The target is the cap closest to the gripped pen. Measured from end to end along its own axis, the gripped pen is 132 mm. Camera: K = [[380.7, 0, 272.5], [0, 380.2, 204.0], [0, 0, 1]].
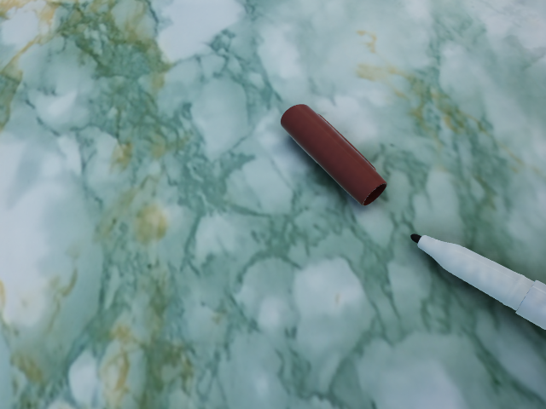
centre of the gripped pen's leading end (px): [410, 235]
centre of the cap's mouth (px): [374, 194]
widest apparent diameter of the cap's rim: 30 px
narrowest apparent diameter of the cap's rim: 8 px
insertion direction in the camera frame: [-0.59, -0.70, 0.40]
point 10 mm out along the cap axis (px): [397, 217]
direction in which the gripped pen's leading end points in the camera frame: [-0.69, -0.43, 0.57]
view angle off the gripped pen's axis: 74 deg
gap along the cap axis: 16 mm
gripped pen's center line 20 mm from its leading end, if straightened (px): [462, 286]
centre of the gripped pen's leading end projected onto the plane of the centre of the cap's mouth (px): [373, 198]
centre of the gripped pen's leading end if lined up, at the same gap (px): [412, 231]
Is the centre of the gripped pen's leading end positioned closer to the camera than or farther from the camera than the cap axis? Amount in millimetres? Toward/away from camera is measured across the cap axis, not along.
3 mm farther
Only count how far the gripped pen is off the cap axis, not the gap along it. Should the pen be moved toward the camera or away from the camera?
toward the camera
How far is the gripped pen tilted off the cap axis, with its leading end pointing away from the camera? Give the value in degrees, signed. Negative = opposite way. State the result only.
9
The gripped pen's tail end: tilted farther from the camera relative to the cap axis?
no
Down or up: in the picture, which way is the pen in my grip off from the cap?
down
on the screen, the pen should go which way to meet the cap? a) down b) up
b
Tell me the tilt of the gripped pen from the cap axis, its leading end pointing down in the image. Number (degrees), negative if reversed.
17
